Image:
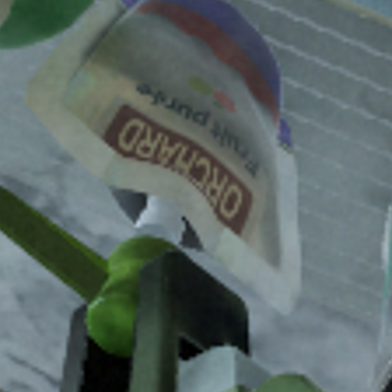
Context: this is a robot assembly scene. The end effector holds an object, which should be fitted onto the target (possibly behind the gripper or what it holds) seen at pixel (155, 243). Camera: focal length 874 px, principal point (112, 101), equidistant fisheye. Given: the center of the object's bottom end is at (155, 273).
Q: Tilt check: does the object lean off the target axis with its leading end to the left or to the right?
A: right
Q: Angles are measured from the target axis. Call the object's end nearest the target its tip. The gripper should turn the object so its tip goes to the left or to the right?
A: So the tip goes to the left.
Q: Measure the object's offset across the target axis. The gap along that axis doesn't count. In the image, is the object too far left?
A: No
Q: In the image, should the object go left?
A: Yes
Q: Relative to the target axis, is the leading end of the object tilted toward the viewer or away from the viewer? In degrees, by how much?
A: away, 4.3°
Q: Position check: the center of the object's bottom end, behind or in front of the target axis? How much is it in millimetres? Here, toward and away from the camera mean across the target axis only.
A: in front, 3.4 mm
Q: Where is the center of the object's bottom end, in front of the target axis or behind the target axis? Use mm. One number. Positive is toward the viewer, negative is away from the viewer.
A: 3.4
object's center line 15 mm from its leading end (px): (131, 312)
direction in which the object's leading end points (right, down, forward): [0.33, -0.29, 0.90]
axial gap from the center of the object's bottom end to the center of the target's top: 14.3 mm
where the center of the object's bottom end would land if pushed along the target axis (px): (168, 233)
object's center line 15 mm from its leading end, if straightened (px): (140, 321)
